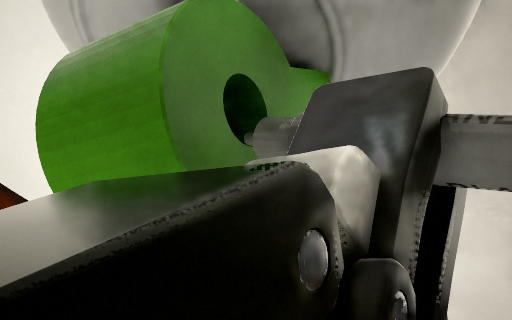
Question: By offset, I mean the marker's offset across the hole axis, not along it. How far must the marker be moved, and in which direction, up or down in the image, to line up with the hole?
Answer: 6.1 mm up

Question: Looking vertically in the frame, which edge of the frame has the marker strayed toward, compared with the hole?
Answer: The bottom edge

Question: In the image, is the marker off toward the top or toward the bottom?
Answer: Bottom

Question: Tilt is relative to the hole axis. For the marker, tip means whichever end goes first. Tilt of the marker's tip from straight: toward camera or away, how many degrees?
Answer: Away, 10.7°

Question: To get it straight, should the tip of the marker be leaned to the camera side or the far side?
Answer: Lean it 10.7° to the camera side.

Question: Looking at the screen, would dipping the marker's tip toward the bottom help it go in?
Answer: Yes

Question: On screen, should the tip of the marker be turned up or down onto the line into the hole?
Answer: down

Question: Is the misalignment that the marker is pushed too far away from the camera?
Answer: No

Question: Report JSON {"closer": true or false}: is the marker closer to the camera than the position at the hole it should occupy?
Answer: {"closer": true}

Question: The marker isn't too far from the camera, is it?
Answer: No, it isn't.
